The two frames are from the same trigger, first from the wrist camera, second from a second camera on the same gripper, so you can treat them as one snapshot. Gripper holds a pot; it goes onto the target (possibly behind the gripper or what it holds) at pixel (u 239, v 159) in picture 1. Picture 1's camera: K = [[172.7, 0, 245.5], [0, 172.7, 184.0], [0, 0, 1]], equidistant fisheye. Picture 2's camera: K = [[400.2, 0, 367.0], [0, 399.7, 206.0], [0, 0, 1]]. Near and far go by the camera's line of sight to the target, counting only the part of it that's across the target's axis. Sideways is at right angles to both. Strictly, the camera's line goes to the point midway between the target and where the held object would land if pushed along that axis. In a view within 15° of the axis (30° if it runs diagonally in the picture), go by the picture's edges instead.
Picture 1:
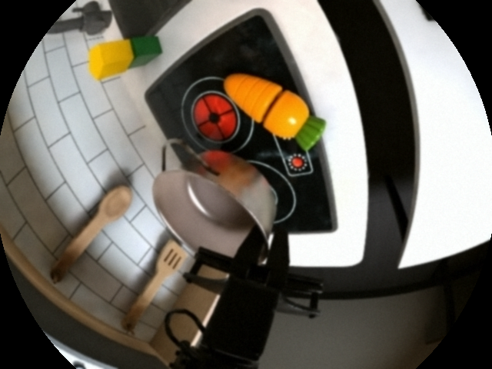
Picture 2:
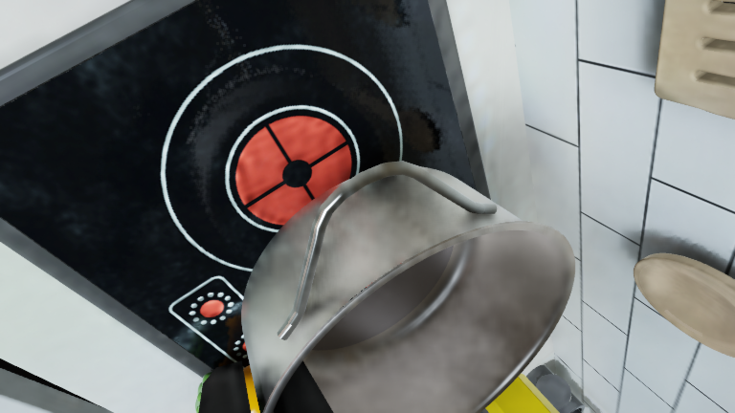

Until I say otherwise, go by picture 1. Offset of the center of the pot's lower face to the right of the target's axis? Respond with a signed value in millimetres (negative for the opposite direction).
+13.7
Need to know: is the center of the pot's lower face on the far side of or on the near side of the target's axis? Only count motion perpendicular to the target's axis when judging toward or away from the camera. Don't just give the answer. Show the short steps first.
Picture 1: leading end at [228, 195], target at [239, 159]
Picture 2: leading end at [367, 273], target at [339, 255]
Let g be the gap along the axis, d the offset away from picture 1's camera, and s the offset to the right in picture 1
s ≈ 13.7 mm
In picture 1 it looks 37.0 mm out along the axis: 0.63 g + 0.77 d - 0.04 s = 37.0
In picture 2 it looks 13.0 mm out along the axis: 0.69 g - 0.4 d - 0.61 s = 13.0
Solving: g = 40.2 mm, d = 15.9 mm
=> far side
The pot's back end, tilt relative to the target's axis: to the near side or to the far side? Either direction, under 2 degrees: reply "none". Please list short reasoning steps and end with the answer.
If it were straight, the pot would be seen about 51° from end-on
It's seen about 48° from end-on
Its back end leans 51 - 48 = 3° to the near side, so its leading end points to the far side
=> near side
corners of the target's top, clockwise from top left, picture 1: [146, 96], [260, 12], [332, 230], [230, 231]
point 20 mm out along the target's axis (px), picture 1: [232, 168]
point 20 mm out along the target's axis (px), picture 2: [354, 278]
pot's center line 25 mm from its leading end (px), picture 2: [397, 314]
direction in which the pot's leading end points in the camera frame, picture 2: [-0.46, -0.52, 0.72]
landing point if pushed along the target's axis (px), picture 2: [332, 225]
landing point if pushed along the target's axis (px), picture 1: [242, 174]
